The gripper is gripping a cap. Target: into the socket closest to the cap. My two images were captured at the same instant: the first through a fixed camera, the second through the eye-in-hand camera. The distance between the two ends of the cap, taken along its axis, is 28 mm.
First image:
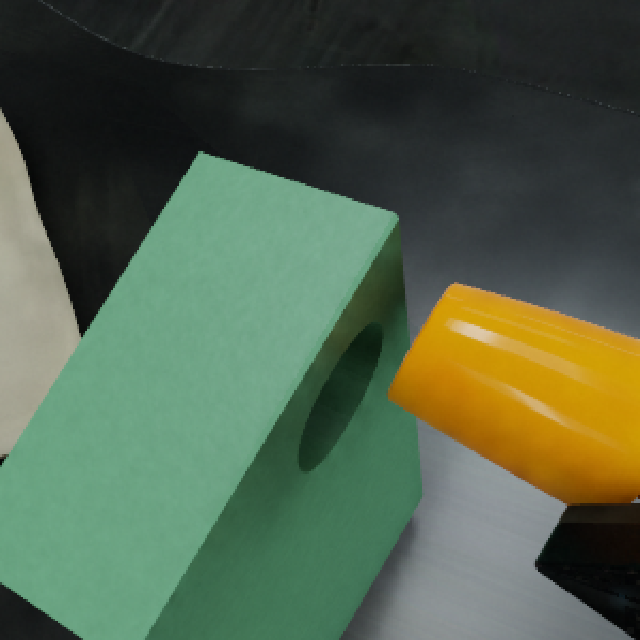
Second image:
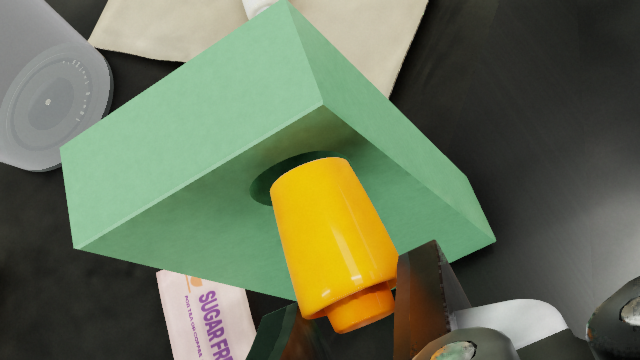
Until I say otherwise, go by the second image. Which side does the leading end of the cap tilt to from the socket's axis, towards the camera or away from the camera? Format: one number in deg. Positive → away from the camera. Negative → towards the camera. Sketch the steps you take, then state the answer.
If it were straight, the cap would be seen about 63° from end-on
It's seen about 71° from end-on
Its rear end leans 71 - 63 = 8° away from the camera, so its leading end points towards the camera
So: -8
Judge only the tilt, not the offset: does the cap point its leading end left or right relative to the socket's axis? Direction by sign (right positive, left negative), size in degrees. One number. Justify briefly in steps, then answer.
Leading end at (308, 176)
20 mm back along its center line: (349, 280)
If it were straight, that would be at (343, 278)
The difference has a component of 5.5 px right
At about 6.01 px/mm, that's 5.5 / 6.01 = 0.9 mm
Its rear end leans asin(0.9 / 20) = 3° that way, so its leading end points left
So: -3
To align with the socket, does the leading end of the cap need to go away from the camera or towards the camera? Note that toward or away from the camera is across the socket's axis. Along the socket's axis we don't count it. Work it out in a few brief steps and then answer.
The second image: leading end at (308, 176), socket at (301, 180)
The first image: leading end at (418, 340), socket at (341, 398)
Let g be the gap along the axis, d the offset away from the second image's camera, and s the offset to the right in the second image
s ≈ 1.5 mm
In the second image it looks -0.3 mm out along the axis: 0.89 g + 0.45 d = -0.3
In the first image it looks -9.5 mm across the axis (down is positive): 0.62 d - 0.79 s = -9.5
Solving: g = 6.4 mm, d = -13.4 mm
So: away
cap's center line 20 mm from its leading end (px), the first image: (618, 428)
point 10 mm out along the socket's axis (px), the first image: (424, 434)
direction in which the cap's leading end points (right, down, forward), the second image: [-0.35, -0.88, 0.32]
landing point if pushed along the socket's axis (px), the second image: (298, 146)
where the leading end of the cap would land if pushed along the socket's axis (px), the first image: (360, 318)
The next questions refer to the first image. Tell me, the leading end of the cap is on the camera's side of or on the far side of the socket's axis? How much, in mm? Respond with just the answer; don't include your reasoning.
camera's side, 9.2 mm
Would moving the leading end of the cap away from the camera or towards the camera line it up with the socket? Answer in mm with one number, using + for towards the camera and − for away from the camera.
-9.2
